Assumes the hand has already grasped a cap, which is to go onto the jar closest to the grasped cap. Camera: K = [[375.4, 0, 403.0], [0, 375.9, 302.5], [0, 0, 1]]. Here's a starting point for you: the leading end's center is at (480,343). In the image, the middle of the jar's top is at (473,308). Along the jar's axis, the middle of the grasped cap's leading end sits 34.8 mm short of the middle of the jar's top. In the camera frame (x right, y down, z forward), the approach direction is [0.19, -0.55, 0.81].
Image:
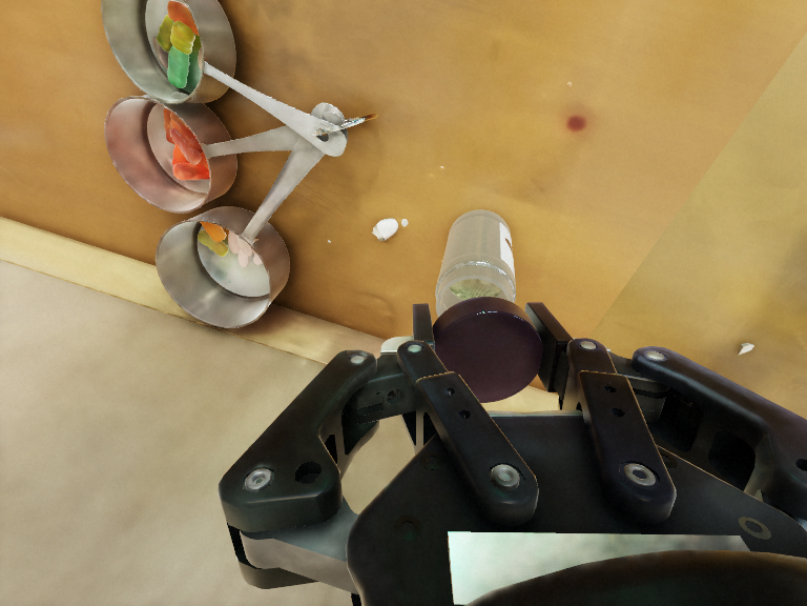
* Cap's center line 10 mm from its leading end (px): (485,358)
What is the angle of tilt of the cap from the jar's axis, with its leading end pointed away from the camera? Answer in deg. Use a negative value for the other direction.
+5
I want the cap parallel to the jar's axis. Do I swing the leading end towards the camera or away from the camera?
Towards
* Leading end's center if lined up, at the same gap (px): (470,354)
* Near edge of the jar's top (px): (475,274)
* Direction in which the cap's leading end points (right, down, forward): [0.01, -0.48, 0.88]
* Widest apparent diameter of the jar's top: 78 px
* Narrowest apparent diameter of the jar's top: 63 px
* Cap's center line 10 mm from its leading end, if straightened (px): (480,359)
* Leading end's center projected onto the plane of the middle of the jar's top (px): (482,298)
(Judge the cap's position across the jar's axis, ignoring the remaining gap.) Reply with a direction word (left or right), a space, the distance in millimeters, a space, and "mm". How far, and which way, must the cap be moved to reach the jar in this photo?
left 4.0 mm
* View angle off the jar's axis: 34 degrees
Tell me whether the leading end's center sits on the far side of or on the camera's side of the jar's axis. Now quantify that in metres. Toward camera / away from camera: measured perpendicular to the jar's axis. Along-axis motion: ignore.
Camera's side, 0.0066 m
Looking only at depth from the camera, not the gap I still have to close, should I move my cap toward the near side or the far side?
Toward the far side.
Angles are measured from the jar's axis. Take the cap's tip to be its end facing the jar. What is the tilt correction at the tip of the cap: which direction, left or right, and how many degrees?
Right, 11°
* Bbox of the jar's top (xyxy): [435, 275, 513, 338]
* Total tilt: 12 degrees
